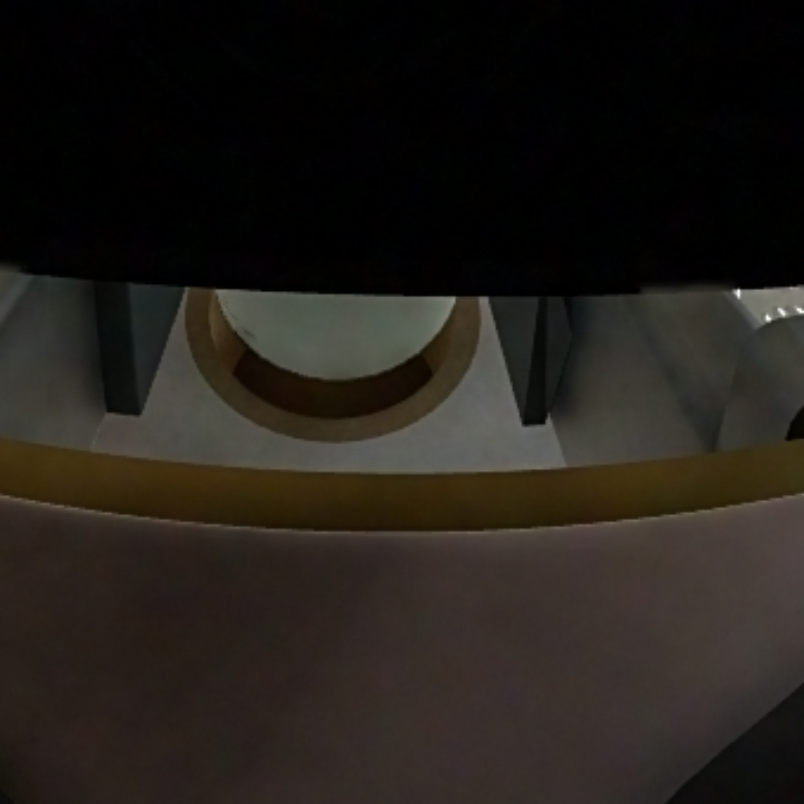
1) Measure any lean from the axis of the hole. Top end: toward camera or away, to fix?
away
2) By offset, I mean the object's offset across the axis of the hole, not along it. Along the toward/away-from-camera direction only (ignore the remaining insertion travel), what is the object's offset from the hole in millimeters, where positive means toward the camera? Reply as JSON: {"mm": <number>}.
{"mm": -3.2}
